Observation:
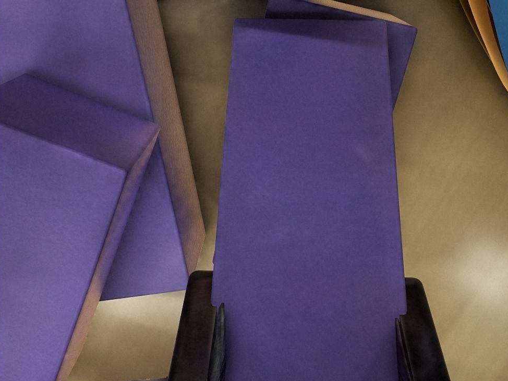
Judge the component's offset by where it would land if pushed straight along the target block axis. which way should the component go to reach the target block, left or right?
right
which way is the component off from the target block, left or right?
left
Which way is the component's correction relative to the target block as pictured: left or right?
Right
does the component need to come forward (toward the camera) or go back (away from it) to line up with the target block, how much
forward, 2.2 mm
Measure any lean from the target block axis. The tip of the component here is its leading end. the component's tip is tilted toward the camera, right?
no
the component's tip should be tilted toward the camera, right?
yes
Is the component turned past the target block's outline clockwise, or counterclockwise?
counterclockwise
